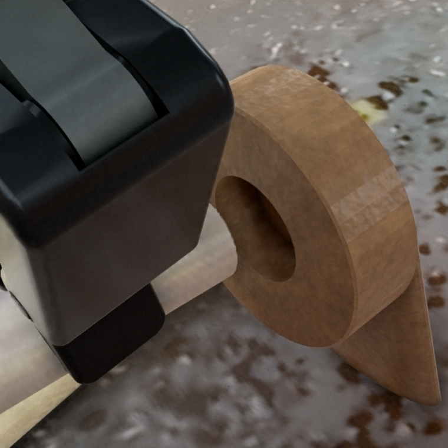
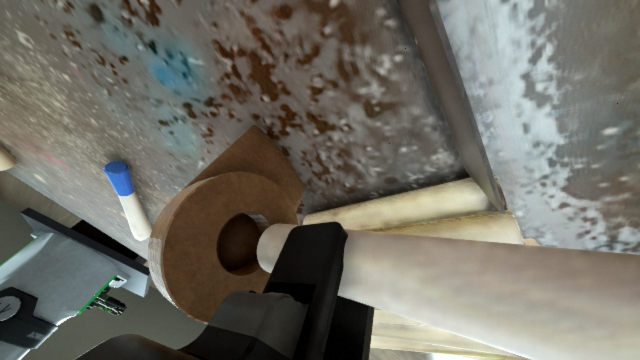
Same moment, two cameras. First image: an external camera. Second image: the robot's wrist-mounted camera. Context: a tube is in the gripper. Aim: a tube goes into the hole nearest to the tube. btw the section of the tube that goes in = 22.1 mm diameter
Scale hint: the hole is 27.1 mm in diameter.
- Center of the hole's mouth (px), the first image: (254, 229)
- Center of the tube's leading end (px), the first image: (209, 233)
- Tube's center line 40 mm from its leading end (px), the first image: (51, 320)
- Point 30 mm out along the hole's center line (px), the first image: (143, 301)
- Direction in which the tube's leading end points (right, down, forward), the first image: [0.71, -0.41, 0.57]
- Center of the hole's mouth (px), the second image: (247, 242)
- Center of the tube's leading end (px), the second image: (276, 247)
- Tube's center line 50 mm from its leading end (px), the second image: (374, 267)
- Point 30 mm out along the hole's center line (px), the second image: (293, 248)
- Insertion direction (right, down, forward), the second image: [-0.75, 0.12, 0.65]
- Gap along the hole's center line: 4.1 mm
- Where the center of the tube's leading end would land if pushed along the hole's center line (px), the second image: (271, 246)
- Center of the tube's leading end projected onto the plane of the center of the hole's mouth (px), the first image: (223, 224)
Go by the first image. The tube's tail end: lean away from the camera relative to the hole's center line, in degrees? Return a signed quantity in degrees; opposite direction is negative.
1
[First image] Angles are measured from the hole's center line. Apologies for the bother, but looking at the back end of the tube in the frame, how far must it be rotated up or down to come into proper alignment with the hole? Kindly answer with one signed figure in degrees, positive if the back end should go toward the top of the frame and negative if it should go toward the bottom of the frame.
-3°
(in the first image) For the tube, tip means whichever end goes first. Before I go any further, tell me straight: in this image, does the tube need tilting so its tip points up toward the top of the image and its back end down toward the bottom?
Yes
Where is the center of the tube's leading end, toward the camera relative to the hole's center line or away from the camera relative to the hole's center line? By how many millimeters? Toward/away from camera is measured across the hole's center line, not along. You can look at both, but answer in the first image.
Away, 12.1 mm
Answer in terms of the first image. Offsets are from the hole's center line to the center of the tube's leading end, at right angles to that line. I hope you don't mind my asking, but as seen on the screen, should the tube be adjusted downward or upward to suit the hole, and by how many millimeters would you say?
Downward, 4.8 mm
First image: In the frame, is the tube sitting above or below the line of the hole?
Above
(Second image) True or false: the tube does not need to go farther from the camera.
True
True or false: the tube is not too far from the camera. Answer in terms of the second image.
False
